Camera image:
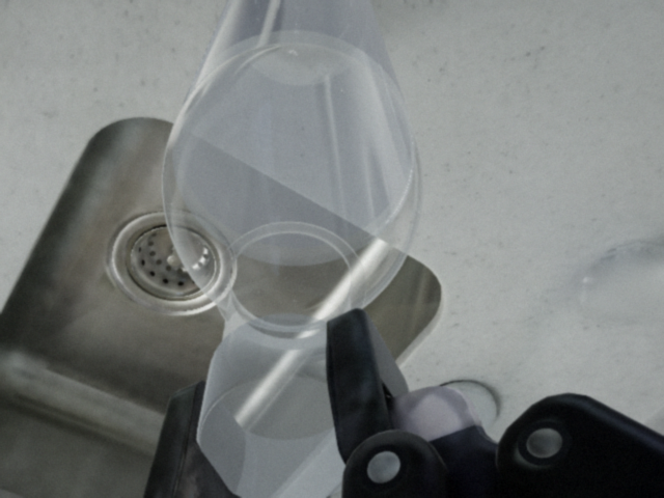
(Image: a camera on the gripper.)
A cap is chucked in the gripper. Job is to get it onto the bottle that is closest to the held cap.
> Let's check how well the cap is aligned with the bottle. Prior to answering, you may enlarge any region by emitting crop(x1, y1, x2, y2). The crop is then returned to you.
crop(130, 158, 470, 498)
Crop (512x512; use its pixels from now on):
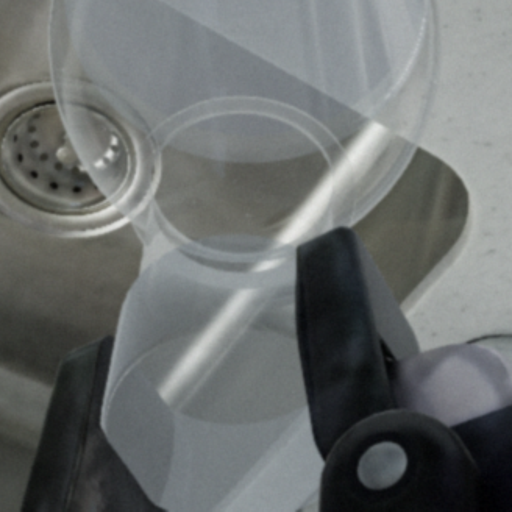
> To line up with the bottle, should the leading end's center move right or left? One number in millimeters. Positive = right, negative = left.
0
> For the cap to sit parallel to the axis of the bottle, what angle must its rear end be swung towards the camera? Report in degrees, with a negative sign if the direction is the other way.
-5.7
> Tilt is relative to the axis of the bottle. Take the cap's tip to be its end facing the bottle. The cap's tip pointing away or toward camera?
away
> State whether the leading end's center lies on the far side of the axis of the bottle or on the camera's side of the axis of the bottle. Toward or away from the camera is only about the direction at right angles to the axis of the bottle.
Far side
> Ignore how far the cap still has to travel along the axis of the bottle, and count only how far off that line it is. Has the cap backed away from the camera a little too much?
Yes
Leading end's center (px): (236, 334)
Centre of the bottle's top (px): (241, 203)
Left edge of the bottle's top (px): (125, 199)
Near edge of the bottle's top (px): (245, 102)
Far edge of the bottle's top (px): (238, 292)
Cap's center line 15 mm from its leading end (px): (234, 414)
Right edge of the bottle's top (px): (356, 206)
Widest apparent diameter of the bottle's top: 230 px
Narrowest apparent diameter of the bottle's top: 187 px
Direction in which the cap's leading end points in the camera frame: [-0.04, -0.44, 0.90]
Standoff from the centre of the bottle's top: 23 mm
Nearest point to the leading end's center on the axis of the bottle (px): (237, 311)
